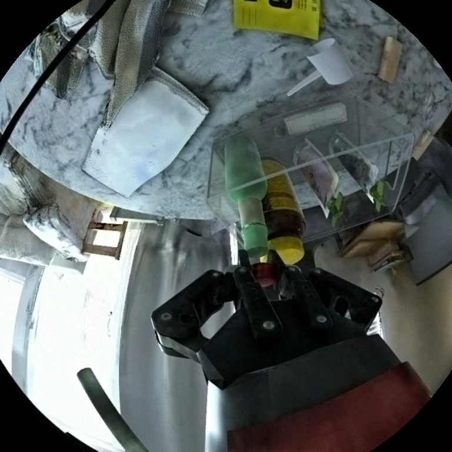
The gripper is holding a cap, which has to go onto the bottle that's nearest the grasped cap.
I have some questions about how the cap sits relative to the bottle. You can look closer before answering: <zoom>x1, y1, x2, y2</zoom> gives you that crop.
<zoom>220, 210, 320, 310</zoom>
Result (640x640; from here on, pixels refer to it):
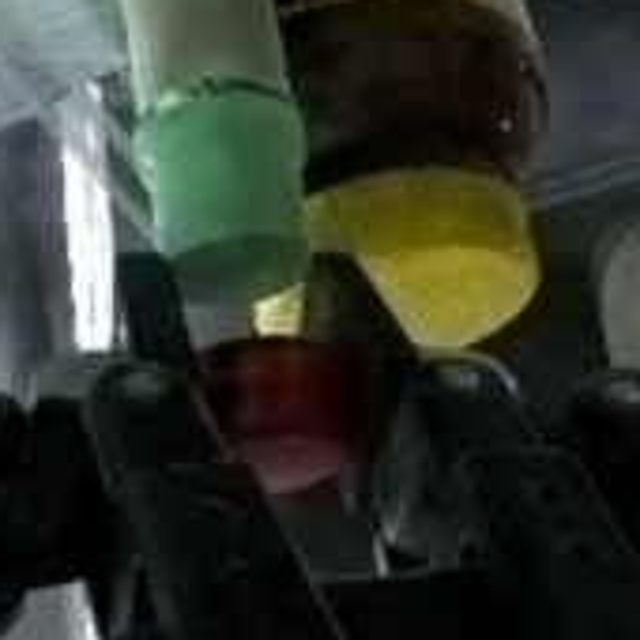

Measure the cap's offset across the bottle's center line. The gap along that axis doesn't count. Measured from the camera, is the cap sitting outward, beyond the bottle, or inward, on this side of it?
Inward

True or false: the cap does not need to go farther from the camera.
False

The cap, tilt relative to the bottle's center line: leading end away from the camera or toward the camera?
away

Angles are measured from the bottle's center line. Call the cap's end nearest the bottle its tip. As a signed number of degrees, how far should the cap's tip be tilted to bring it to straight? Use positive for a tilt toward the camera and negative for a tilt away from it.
+3°
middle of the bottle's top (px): (237, 273)
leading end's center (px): (249, 375)
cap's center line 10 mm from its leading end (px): (257, 445)
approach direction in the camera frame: [-0.03, -0.80, 0.59]
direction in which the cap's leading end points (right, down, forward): [-0.02, -0.78, 0.63]
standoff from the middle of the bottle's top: 16.6 mm
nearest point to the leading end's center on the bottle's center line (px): (251, 381)
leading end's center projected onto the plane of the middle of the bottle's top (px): (235, 266)
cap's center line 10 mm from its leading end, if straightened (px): (257, 446)
